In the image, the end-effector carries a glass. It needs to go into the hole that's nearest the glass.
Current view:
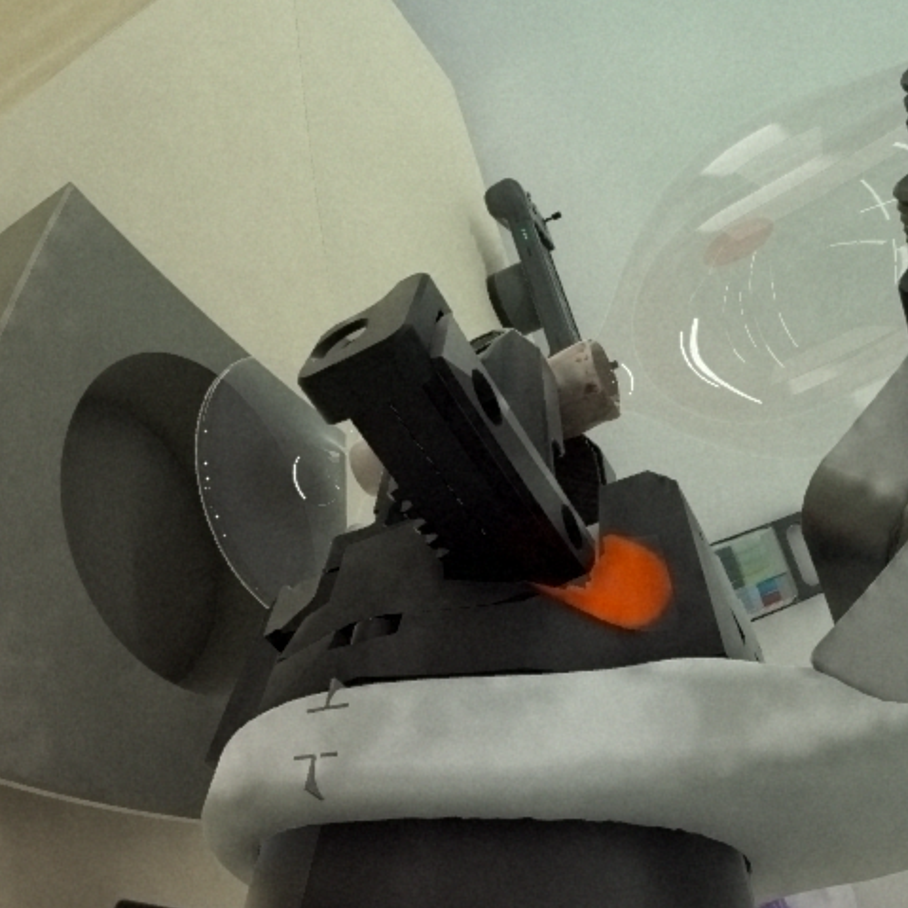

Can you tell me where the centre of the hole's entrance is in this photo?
(206, 520)
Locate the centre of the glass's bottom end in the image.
(300, 491)
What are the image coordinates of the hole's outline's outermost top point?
(158, 351)
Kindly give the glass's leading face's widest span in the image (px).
287
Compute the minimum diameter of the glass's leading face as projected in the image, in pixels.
169
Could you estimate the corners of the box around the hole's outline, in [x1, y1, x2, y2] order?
[60, 352, 316, 696]
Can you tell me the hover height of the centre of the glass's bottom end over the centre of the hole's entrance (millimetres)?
3.5
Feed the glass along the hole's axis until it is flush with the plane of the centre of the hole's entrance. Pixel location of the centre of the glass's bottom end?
(289, 495)
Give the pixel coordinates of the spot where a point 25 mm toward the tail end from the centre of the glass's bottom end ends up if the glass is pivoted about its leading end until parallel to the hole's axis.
(388, 463)
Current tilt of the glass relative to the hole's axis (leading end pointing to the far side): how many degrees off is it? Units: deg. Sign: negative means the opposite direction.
2.1
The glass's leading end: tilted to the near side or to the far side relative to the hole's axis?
Far side
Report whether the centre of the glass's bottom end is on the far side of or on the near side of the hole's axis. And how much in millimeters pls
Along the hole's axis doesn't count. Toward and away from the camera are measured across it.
31.5 mm to the far side
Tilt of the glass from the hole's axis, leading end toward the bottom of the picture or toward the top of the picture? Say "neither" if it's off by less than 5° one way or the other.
neither
